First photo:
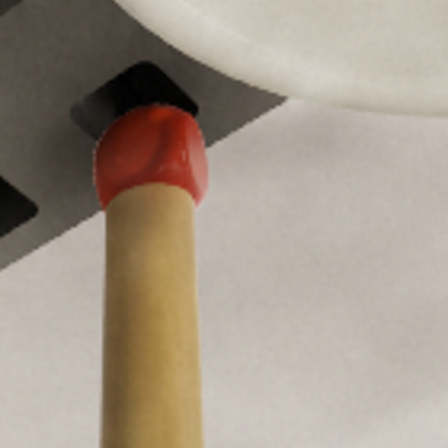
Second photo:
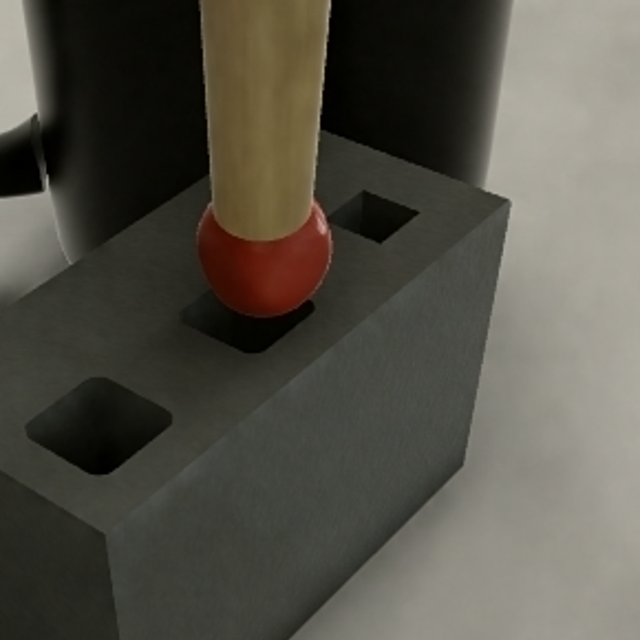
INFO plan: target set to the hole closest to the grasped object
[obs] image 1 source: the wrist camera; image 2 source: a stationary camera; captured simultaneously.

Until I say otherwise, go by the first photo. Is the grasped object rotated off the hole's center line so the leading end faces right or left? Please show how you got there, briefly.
Leading end at (150, 124)
30 mm back along its center line: (152, 339)
If it were straight, that would be at (162, 318)
The difference has a component of 11.8 px left
At about 8.48 px/mm, that's 11.8 / 8.48 = 1.4 mm
Its back end leans asin(1.4 / 30) = 3° that way, so its leading end points right
=> right
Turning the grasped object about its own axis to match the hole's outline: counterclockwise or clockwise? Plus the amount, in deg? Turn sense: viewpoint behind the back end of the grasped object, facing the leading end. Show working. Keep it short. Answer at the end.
Across its leading end, its midline runs from (107, 138) to (195, 110)
Matched to the hole, that would run from (113, 143) to (190, 104)
So it's rolled about 14° clockwise
=> 14° counterclockwise
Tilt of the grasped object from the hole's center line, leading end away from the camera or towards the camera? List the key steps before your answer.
If it were straight, the grasped object would be seen about 47° from end-on
It's seen about 55° from end-on
Its back end leans 55 - 47 = 8° away from the camera, so its leading end points towards the camera
=> towards
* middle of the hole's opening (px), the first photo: (133, 112)
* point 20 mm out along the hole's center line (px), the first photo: (140, 237)
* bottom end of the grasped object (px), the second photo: (263, 290)
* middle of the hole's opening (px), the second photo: (246, 311)
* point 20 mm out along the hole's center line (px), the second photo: (245, 152)
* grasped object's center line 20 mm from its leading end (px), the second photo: (264, 144)
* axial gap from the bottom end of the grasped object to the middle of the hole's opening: 2.4 mm
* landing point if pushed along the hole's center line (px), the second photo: (263, 308)
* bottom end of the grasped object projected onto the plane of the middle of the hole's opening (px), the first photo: (150, 109)
